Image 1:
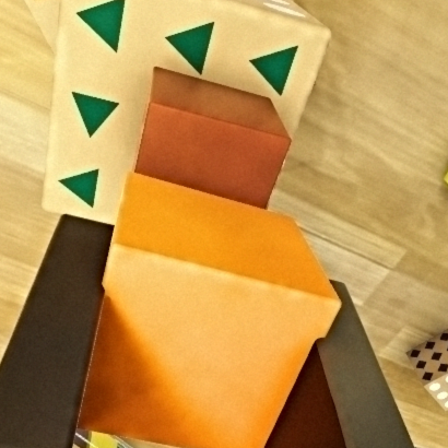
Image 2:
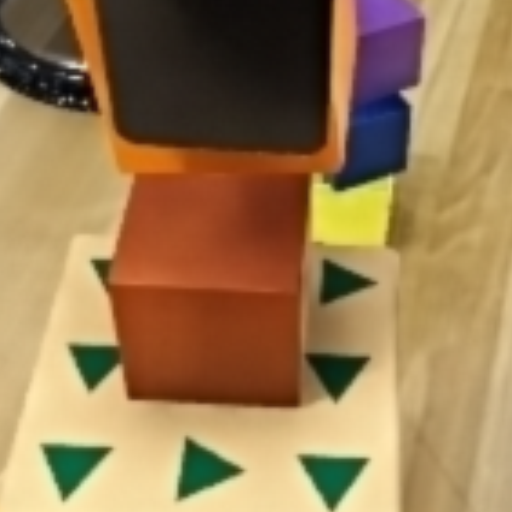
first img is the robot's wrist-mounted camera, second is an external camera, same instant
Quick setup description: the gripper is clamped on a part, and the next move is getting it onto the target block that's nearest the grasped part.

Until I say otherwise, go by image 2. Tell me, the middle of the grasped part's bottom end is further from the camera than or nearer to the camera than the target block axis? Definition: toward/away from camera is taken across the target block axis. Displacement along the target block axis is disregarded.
Nearer
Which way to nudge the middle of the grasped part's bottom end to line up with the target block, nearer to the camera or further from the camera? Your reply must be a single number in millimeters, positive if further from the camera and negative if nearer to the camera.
+2.8
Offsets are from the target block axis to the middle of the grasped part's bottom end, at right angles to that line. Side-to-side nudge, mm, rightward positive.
-4.6 mm
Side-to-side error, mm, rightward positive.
4.6 mm
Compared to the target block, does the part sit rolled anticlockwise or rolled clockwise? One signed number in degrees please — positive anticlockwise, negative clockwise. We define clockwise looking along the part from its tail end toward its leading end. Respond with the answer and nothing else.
-2
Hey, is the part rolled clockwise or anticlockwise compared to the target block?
Clockwise
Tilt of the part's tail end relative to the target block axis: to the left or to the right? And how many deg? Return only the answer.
Left, 6°
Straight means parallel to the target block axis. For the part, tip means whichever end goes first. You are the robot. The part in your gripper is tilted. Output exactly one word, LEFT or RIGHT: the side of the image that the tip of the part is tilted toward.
RIGHT
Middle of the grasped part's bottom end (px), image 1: [188, 269]
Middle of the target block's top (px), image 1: [203, 186]
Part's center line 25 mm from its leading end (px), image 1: [196, 368]
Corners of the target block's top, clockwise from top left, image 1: [148, 100], [294, 138], [248, 257], [121, 229]
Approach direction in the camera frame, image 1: [-0.03, -0.60, 0.80]
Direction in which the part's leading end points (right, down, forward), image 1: [-0.04, -0.52, 0.85]
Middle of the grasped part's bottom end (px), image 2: [244, 103]
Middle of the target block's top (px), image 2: [215, 215]
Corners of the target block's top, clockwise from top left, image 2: [139, 148], [313, 156], [301, 292], [104, 282]
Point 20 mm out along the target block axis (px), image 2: [206, 99]
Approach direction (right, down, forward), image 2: [-0.02, 0.72, 0.69]
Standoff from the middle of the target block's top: 21.4 mm
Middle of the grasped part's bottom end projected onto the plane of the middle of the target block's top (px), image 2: [250, 228]
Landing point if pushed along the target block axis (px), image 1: [185, 208]
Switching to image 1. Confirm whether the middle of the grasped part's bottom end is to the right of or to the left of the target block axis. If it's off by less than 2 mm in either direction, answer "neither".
Left
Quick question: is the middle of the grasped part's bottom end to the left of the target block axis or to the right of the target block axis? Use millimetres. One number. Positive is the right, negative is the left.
-3.6
